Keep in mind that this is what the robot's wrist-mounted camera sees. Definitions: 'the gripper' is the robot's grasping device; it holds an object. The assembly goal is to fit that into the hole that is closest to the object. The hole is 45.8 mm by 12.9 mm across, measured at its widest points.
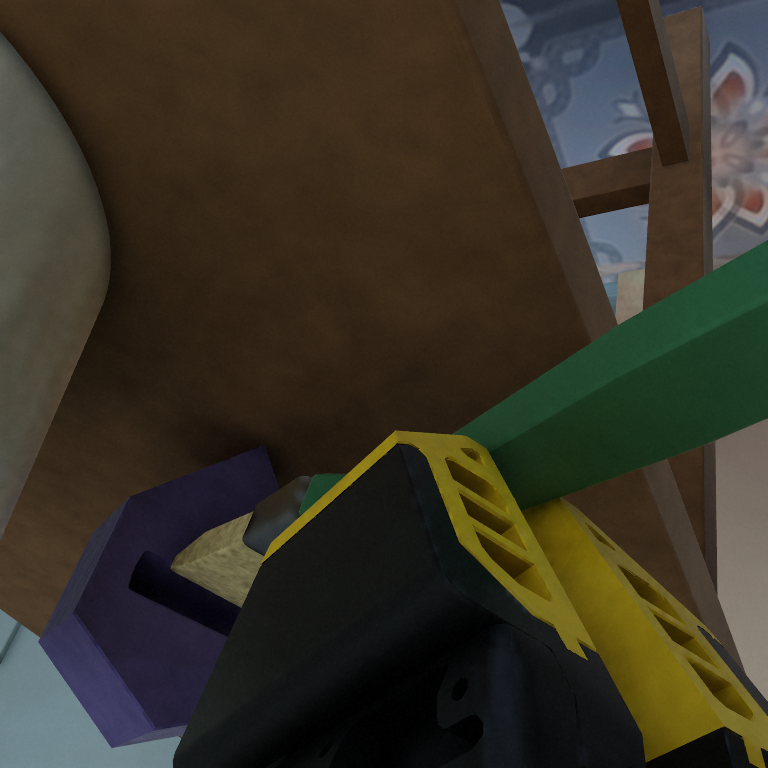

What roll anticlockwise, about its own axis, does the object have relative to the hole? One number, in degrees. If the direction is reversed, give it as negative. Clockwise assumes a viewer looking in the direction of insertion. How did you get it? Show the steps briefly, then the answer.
Across its leading end, its midline runs from (172, 561) to (296, 629)
Matched to the hole, that would run from (171, 563) to (297, 627)
So it's rolled about 2° clockwise
So: -2

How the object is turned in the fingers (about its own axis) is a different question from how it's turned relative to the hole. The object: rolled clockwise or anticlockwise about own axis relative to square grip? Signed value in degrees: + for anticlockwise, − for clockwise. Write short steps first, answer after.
Across its leading end, its midline runs from (172, 561) to (296, 629)
Square in the fingers, that would run from (171, 563) to (297, 627)
So it's rolled about 2° clockwise
So: -2

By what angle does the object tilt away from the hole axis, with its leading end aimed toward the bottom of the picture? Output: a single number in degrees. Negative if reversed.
-2

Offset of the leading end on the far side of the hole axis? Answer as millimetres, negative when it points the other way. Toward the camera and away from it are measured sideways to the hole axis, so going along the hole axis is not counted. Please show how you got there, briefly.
Leading end at (236, 596), hole at (204, 601)
Gap along the axis ≈ 3.1 mm
Pushed straight in, it lands at (231, 598)
Its miss has a component of 25.1 px further from the camera
Scale that way ≈ 3.08 px/mm
Offset = 25.1 / 3.08 = 8.1 mm
So: +8.1

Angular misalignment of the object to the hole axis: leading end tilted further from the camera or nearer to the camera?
further

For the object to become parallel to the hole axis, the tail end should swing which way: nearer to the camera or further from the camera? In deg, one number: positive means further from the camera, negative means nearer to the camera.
+3
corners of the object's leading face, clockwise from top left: (176, 553), (300, 621), (293, 637), (168, 569)
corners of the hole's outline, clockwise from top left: (143, 548), (276, 614), (263, 654), (125, 587)
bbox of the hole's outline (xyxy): [125, 548, 276, 654]
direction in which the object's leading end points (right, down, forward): [-0.54, 0.38, 0.75]
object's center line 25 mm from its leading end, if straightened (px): (275, 572)
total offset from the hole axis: 8.8 mm
